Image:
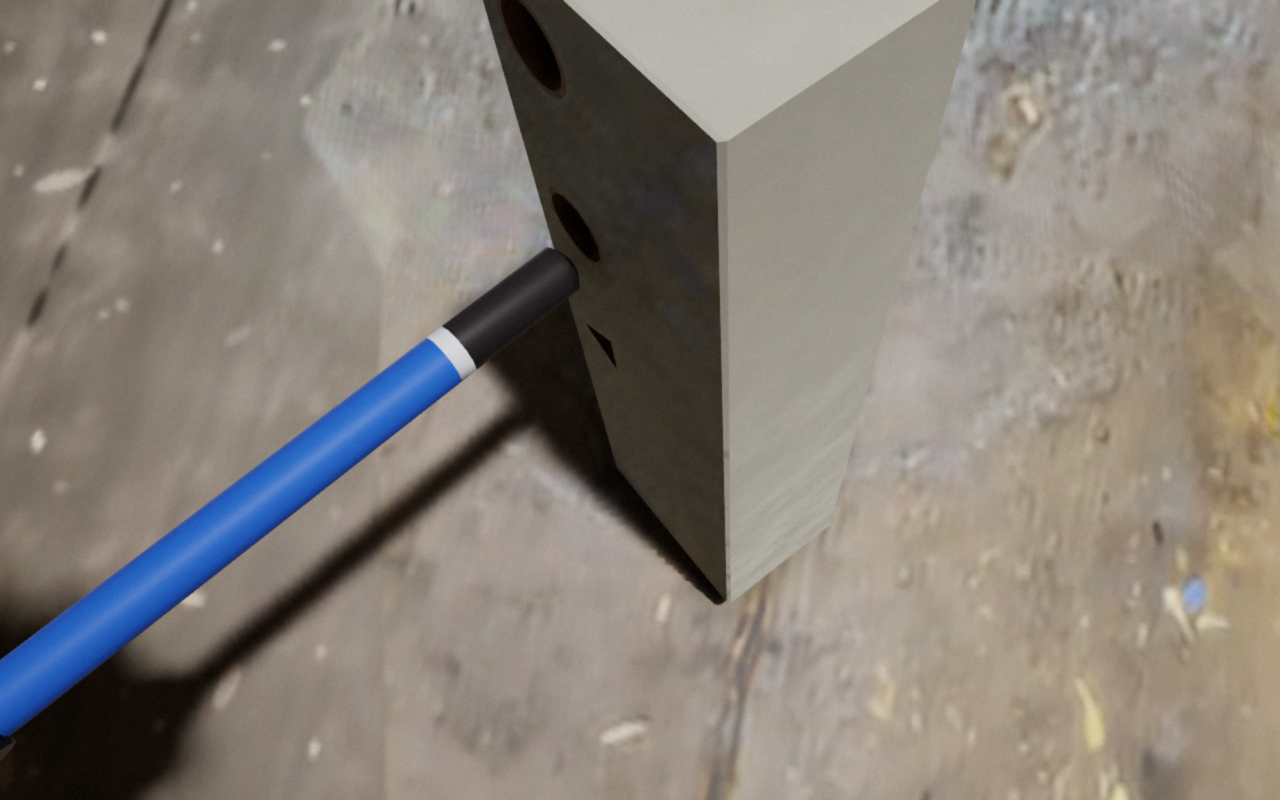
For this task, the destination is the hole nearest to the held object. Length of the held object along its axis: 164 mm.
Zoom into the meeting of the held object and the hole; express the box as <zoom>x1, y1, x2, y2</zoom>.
<zoom>400, 130, 670, 400</zoom>
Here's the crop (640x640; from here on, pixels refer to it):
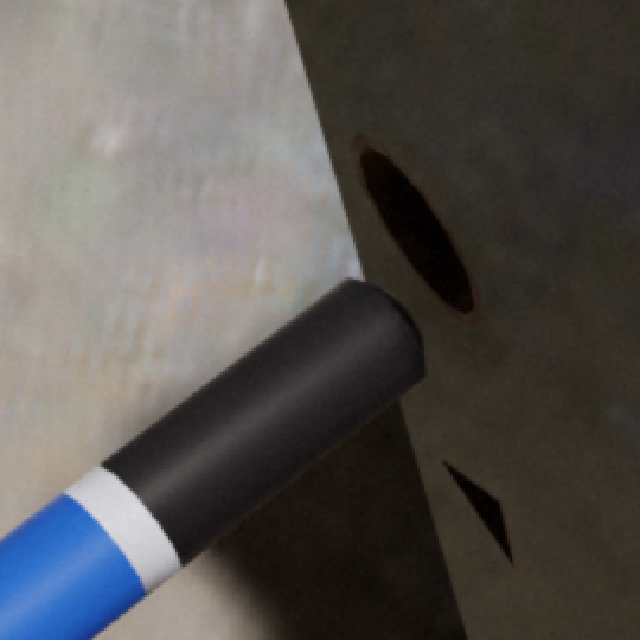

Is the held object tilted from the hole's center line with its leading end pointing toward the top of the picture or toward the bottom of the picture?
Up

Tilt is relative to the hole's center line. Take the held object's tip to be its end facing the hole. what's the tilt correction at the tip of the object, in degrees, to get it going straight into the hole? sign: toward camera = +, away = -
+7°

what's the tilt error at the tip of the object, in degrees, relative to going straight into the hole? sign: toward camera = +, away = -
-7°

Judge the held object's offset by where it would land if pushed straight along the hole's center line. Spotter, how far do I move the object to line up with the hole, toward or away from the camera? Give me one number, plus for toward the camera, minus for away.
+2.9 mm

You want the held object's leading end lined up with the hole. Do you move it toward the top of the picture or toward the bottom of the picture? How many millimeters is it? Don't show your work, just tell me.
3.6 mm up

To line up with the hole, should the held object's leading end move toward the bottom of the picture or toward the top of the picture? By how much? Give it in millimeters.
3.6 mm up
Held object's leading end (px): x=402, y=315
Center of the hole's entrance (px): x=416, y=231
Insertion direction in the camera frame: [0.80, -0.57, 0.20]
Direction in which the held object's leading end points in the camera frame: [0.72, -0.62, 0.31]
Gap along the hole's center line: 2.8 mm
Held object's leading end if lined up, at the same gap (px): x=377, y=257
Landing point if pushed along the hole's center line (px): x=440, y=290
